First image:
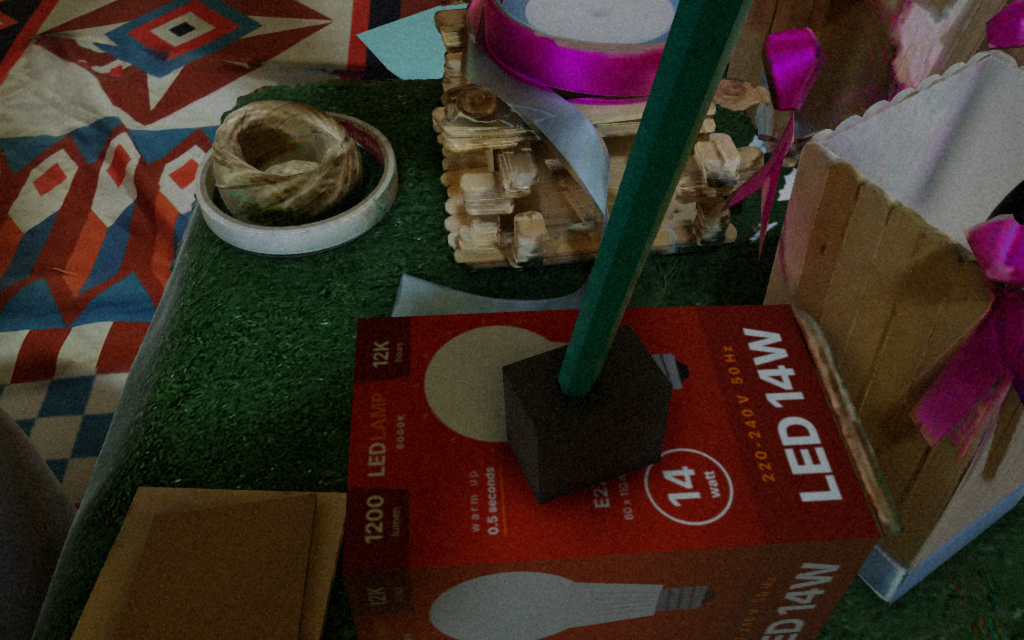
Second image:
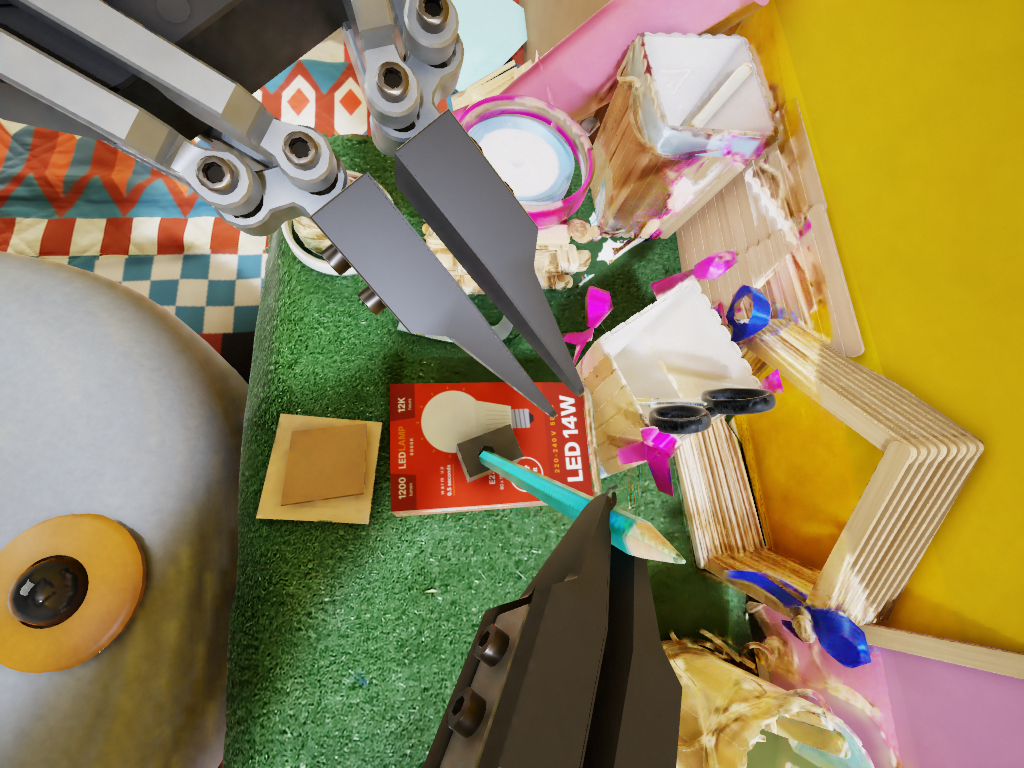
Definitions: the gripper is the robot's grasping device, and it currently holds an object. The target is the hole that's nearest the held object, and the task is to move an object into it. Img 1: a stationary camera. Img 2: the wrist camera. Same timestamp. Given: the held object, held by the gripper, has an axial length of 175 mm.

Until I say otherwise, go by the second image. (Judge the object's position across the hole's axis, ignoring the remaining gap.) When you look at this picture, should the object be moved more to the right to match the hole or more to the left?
right
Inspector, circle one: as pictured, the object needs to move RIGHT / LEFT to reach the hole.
Right
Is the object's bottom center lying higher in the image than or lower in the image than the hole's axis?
Lower
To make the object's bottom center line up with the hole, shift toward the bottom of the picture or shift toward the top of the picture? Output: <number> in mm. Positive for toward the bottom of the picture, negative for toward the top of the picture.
-2.2
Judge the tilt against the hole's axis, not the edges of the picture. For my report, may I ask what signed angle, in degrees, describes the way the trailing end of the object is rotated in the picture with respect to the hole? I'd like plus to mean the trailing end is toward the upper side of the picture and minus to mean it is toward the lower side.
-13.3°
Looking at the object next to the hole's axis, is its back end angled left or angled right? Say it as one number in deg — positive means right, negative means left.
+7.4
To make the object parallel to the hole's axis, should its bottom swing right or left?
Right
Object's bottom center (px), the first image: [575, 383]
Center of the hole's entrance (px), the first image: [578, 382]
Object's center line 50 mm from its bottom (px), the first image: [626, 245]
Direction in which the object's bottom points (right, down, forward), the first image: [-0.09, 0.49, 0.86]
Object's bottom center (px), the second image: [485, 457]
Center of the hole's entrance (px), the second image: [486, 453]
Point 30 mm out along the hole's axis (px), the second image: [491, 444]
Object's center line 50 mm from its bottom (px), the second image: [508, 469]
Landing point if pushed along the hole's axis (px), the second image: [485, 458]
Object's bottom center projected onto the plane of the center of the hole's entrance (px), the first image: [575, 390]
